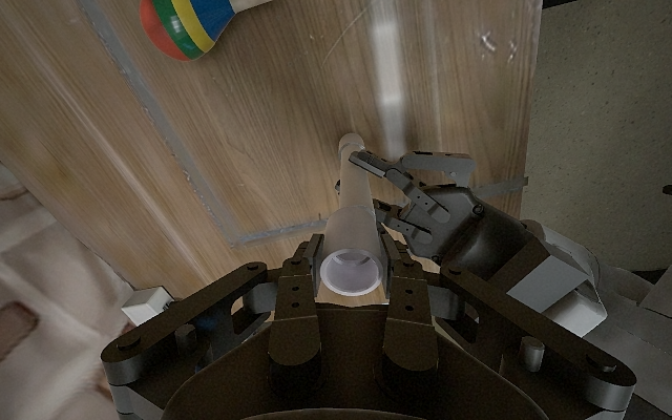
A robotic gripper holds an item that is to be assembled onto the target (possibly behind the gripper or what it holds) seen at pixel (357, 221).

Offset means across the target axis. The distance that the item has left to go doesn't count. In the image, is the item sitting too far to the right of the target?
No
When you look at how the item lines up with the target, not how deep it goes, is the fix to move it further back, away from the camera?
Yes
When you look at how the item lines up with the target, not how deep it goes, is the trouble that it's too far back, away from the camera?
No
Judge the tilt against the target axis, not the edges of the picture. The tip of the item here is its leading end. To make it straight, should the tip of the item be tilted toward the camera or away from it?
The tip should be tilted 2° toward the camera.
